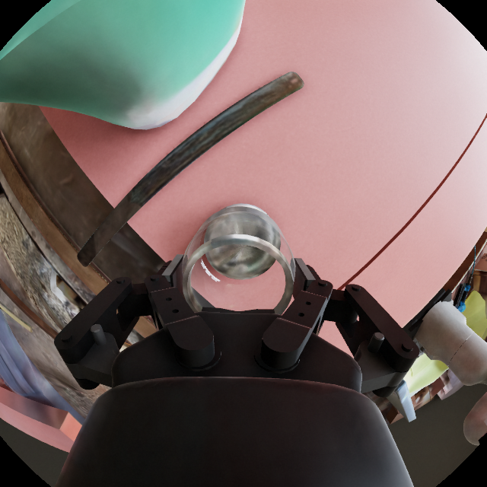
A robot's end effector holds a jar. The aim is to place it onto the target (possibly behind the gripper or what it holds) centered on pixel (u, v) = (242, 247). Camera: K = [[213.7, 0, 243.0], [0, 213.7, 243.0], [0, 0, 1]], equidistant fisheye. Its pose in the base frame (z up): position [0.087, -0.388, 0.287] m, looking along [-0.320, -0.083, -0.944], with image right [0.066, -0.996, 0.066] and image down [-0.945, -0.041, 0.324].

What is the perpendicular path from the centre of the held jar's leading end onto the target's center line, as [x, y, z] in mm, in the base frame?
[0.3, -2.9, 0.0]
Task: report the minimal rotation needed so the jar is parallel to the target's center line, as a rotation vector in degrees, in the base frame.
[4, 2, 0]
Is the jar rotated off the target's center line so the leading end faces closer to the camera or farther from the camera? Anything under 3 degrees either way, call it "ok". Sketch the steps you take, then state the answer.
If it were straight, the jar would be seen about 21° from end-on
It's seen about 23° from end-on
Its back end leans 23 - 21 = 2° farther from the camera, so its leading end points closer to the camera
Final answer: ok
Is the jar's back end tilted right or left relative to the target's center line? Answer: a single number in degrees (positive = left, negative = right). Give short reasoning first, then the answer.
Leading end at x=239, y=250
50 mm back along its center line: x=238, y=280
If it were straight, that would be at x=243, y=278
The difference has a component of 6.0 px left
At about 1.59 px/mm, that's 6.0 / 1.59 = 3.8 mm
Its back end leans asin(3.8 / 50) = 4° that way, so its leading end points right
Final answer: +4
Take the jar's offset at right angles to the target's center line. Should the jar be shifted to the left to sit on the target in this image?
No
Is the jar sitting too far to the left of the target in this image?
Yes
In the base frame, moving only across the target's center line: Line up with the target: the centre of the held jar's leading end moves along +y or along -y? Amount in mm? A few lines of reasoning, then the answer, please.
Move right ≈ 2.9 mm, along [0.21, -0.98, 0.00]
Move farther from the camera ≈ 0.3 mm, along [-0.98, -0.21, 0.00]
y: 2.9 × -0.98 + 0.3 × -0.21 = -2.9 mm
Final answer: 2.9 mm -y
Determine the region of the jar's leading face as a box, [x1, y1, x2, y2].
[198, 208, 281, 286]
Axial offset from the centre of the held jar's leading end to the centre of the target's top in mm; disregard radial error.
Hard to tell at this size: about 0 to 11 mm. A closer look would help.
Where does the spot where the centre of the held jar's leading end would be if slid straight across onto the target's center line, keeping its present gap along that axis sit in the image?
x=243, y=249
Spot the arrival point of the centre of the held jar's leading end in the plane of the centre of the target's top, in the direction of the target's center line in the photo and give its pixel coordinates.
x=239, y=247
